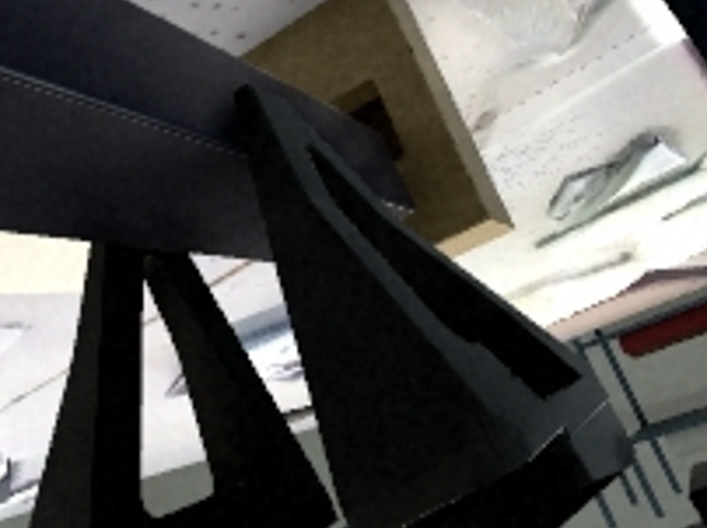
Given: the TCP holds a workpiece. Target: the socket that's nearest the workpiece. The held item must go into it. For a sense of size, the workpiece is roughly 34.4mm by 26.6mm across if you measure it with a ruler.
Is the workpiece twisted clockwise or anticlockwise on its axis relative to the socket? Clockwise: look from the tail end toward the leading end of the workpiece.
anticlockwise

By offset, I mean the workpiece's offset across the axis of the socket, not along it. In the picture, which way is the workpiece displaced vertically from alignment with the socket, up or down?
Down

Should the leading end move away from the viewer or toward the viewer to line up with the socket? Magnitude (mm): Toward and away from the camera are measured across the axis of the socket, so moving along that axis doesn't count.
away, 13.2 mm

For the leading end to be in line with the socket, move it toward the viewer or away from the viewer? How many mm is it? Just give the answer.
away, 13.2 mm
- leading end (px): (348, 199)
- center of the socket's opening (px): (339, 142)
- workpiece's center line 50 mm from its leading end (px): (246, 168)
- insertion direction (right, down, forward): [0.50, 0.24, 0.83]
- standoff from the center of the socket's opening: 6.2 mm
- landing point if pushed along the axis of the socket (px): (358, 202)
